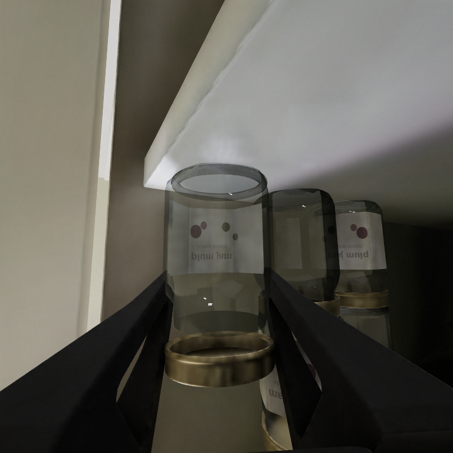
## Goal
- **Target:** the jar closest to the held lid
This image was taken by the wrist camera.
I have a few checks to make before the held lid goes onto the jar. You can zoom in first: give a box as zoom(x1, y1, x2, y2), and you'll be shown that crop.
zoom(80, 230, 280, 430)
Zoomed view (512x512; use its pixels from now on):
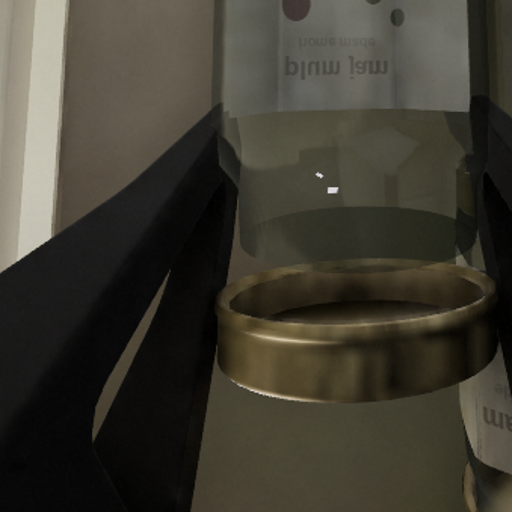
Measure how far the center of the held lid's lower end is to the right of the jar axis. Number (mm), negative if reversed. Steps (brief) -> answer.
Leading end at x=357, y=284, jar at x=358, y=233
Gap along the axis ≈ 8.3 mm
Pushed straight on, it lands at x=357, y=234
Its miss has a component of 1.6 px to the left
Scale that way ≈ 5.68 px/mm
Offset = 1.6 / 5.68 = 0.3 mm
Final answer: -0.3
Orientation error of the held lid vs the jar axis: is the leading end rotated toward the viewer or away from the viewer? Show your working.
Leading end at x=357, y=284
10 mm back along its center line: x=358, y=349
If it were straight, that would be at x=357, y=346
The difference has a component of 3.5 px toward the viewer
At about 2.8 px/mm, that's 3.5 / 2.8 = 1.2 mm
Its tail end leans asin(1.2 / 10) = 7° that way, so its leading end points away from the viewer
Final answer: Away
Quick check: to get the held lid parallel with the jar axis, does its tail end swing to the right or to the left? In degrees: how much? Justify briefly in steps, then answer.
Leading end at x=357, y=284
10 mm back along its center line: x=358, y=349
If it were straight, that would be at x=357, y=346
The difference has a component of 1.2 px to the right
At about 5.87 px/mm, that's 1.2 / 5.87 = 0.2 mm
Its tail end leans asin(0.2 / 10) = 1° that way, so its leading end points to the left
Final answer: 1° left
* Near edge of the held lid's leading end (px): x=356, y=325
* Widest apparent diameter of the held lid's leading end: 284 px
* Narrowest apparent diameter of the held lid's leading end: 67 px
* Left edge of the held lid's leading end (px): x=218, y=289
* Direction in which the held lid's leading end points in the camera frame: [-0.03, -0.97, 0.26]
